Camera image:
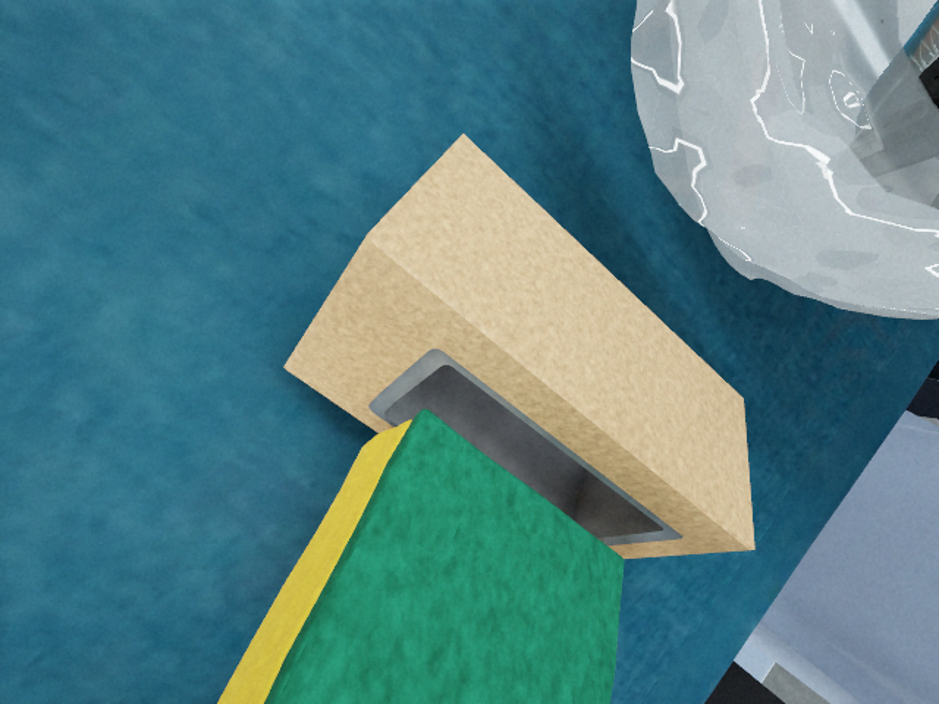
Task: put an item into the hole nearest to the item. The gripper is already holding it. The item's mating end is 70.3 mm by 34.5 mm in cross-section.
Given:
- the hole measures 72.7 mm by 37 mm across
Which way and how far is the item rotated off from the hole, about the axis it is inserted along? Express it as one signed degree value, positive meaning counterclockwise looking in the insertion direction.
-3°
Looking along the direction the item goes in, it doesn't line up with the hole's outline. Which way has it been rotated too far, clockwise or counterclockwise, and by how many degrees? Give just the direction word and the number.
clockwise 3
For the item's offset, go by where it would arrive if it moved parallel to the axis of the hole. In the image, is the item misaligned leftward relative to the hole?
Yes
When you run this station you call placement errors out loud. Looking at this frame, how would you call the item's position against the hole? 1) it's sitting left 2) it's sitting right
1
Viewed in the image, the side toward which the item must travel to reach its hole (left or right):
Right
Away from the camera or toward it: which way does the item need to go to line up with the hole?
toward
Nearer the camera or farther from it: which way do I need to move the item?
Nearer the camera.
